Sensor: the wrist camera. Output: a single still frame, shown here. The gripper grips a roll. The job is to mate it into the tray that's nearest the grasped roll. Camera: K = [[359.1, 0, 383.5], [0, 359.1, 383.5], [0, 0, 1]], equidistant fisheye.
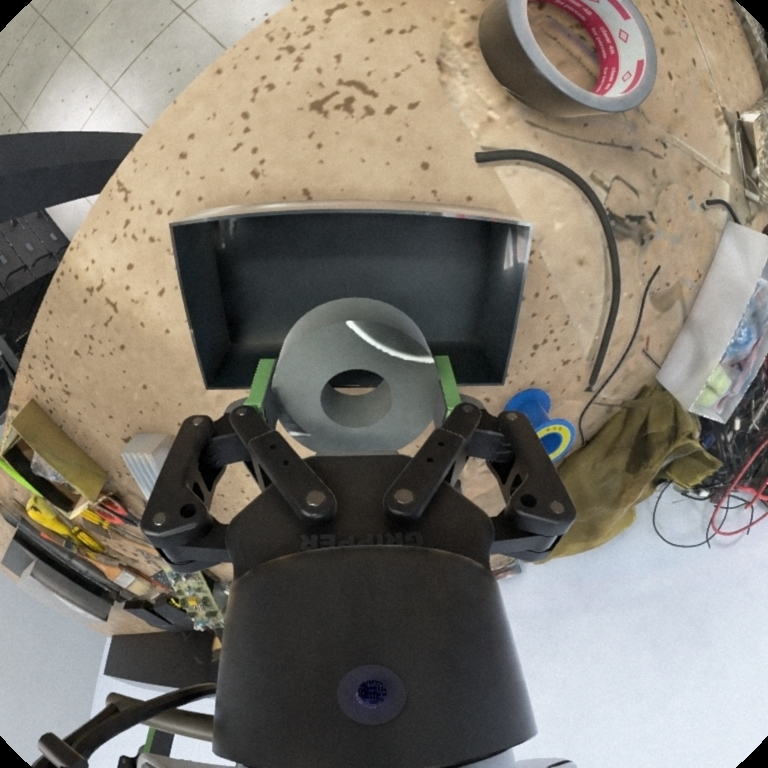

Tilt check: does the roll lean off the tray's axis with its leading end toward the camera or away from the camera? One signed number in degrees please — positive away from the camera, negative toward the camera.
0
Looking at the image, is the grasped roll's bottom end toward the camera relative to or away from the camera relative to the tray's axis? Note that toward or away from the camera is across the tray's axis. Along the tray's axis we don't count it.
Away
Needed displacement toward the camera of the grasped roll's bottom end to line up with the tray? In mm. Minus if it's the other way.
33.1
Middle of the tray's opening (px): [353, 306]
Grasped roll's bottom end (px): [355, 368]
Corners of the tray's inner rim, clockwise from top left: [173, 225], [533, 225], [501, 383], [205, 388]
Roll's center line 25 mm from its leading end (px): [356, 396]
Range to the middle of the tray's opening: 18.1 cm
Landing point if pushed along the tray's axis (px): [354, 363]
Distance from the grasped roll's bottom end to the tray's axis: 33.1 mm
